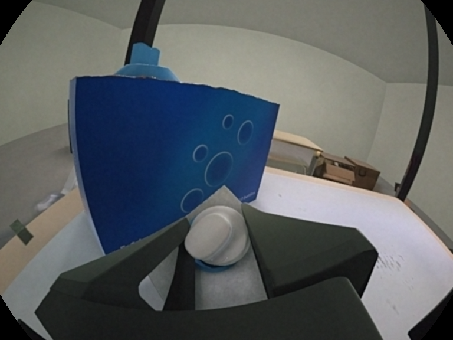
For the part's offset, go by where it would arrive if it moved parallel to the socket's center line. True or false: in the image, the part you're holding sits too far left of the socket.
False

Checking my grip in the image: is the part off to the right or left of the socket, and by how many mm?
Right, 6.5 mm

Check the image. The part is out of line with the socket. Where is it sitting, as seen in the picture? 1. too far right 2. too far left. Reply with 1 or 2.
1
